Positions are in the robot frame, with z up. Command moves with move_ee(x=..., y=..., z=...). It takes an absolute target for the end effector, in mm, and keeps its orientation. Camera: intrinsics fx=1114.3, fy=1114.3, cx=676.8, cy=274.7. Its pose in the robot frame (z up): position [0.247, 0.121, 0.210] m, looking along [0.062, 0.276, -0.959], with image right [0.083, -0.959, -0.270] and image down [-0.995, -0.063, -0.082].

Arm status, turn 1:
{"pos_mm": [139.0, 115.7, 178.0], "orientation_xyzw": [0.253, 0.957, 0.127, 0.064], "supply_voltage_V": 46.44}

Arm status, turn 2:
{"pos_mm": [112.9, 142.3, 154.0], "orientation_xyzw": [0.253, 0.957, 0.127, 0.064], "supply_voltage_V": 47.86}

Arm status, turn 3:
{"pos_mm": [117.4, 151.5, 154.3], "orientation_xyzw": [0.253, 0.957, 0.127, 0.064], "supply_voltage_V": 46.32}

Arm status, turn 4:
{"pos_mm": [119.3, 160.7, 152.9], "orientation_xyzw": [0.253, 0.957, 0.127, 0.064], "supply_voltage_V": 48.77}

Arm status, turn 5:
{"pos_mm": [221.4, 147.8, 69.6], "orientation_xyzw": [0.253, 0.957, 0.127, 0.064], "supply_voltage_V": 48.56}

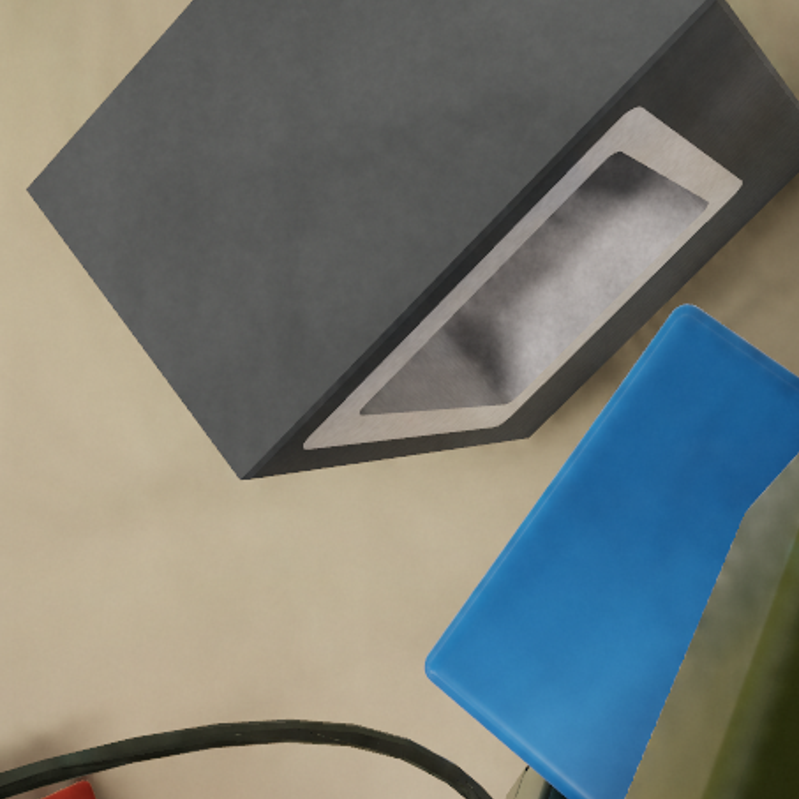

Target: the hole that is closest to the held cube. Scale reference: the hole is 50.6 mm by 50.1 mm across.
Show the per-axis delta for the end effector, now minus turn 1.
[82.4, 32.1, -108.4]

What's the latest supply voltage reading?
48.56 V

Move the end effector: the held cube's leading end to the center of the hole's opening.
move_ee(x=244.8, y=165.6, z=46.9)

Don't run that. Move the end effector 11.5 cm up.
move_ee(x=221.4, y=147.8, z=184.6)
